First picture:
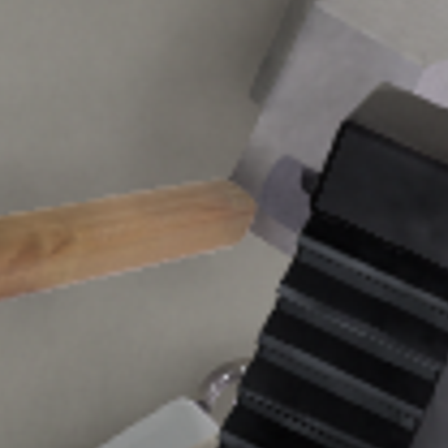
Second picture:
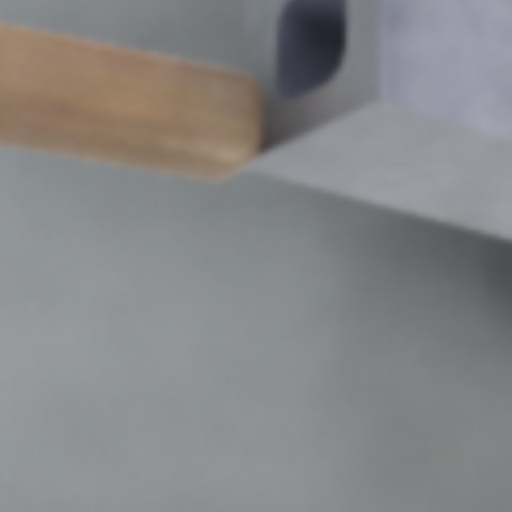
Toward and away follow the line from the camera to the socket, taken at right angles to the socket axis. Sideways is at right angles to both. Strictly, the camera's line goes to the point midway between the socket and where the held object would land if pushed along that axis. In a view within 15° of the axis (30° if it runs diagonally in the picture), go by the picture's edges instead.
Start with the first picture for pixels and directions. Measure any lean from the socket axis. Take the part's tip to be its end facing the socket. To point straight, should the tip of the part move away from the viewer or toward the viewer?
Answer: away
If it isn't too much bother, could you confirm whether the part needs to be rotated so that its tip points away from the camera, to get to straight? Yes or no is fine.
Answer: Yes
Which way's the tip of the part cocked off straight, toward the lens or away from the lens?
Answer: Toward
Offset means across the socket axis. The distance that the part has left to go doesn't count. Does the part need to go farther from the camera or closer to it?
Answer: Closer to the camera, by 8.2 mm.
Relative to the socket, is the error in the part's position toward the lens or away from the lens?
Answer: Away from the lens
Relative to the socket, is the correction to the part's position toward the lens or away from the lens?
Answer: Toward the lens
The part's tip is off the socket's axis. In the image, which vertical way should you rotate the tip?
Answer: Up
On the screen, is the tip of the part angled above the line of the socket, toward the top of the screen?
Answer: No
